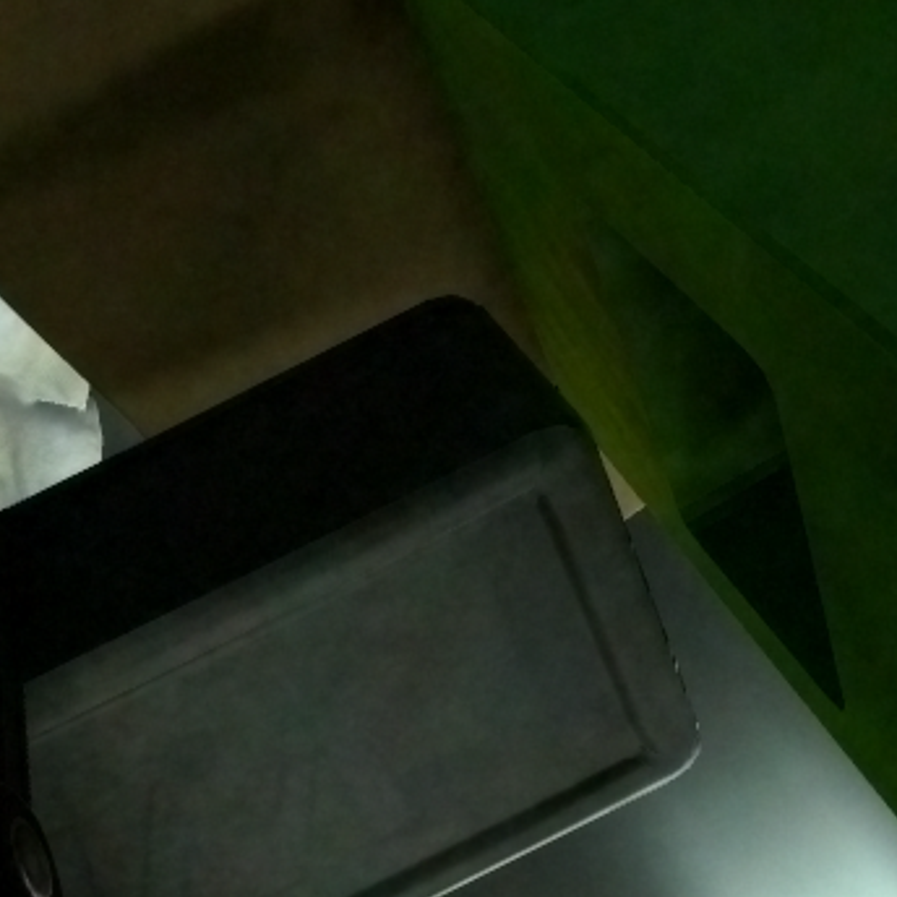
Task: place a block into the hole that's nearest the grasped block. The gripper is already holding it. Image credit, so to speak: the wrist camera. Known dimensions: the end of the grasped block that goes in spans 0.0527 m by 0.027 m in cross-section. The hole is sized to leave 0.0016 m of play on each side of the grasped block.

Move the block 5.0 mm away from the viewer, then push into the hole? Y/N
No. That move goes the wrong way. Tilt the block's back end 3° toward the bottom of the picture and 2° away from the viewer, pivoting on its leading end. Turn it 7° clockwise, as seen from its back end. Shift the block 5.0 mm toward the viewer. Then guide it straight in.
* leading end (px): [601, 522]
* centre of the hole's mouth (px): [715, 467]
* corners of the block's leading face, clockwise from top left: [483, 280], [604, 416], [716, 758], [599, 594]
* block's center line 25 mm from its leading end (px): [380, 633]
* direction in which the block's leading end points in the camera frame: [0.89, -0.45, 0.01]
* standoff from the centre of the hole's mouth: 11.6 mm
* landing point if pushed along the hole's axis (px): [700, 465]
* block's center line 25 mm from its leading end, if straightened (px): [386, 644]
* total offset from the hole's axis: 5.1 mm
